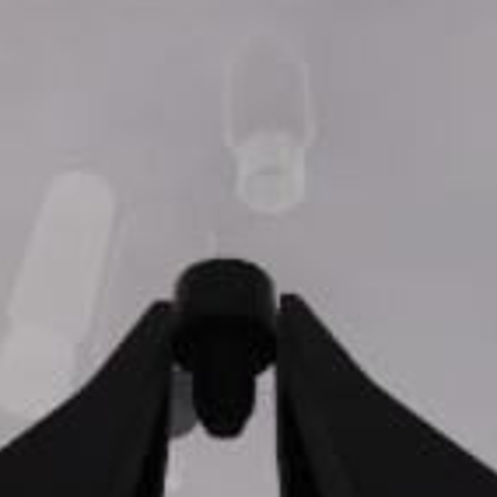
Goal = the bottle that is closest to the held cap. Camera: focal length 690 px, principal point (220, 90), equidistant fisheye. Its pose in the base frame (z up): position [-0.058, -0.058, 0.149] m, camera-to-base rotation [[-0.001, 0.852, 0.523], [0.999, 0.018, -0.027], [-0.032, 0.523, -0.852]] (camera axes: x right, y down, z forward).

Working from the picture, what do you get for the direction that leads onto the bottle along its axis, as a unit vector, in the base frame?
[0.00, 0.00, -1.00]
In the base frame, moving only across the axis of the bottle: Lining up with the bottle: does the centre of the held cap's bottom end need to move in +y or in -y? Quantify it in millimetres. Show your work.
Move right ≈ 8.7 mm, along [-0.03, 1.00, 0.00]
Move away from the camera ≈ -7.2 mm, along [1.00, 0.03, 0.00]
y: 8.7 × 1.0 + -7.2 × 0.03 = 8.5 mm
So: +y, 8.5 mm
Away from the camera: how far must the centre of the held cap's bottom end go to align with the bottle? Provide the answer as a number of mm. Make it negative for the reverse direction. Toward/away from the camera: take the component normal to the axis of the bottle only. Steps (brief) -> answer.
Leading end at (224, 294), bottle at (270, 187)
Gap along the axis ≈ 21.6 mm
Pushed straight on, it lands at (227, 214)
Its miss has a component of 27.3 px away from the camera
Scale that way ≈ 3.8 px/mm
Offset = 27.3 / 3.8 = 7.2 mm
So: -7.2
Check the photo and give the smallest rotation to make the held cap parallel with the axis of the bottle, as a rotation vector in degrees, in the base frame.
[1, 3, 0]
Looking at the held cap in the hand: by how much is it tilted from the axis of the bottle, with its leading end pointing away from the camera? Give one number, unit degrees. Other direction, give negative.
3
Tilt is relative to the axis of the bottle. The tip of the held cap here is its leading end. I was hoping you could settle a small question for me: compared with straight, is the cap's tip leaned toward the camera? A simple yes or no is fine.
No
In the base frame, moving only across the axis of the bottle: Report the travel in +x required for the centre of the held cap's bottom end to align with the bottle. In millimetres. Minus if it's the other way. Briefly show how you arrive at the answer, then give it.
Move right ≈ 8.7 mm, along [-0.03, 1.00, 0.00]
Move away from the camera ≈ -7.2 mm, along [1.00, 0.03, 0.00]
x: 8.7 × -0.03 + -7.2 × 1.0 = -7.5 mm
So: -7.5
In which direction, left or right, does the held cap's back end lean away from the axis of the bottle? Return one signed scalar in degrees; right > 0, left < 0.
1
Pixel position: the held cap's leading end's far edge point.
(225, 328)
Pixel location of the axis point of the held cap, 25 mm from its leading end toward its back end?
(222, 407)
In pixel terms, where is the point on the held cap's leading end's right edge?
(275, 293)
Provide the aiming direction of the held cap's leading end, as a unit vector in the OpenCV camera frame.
[0.02, -0.48, 0.88]
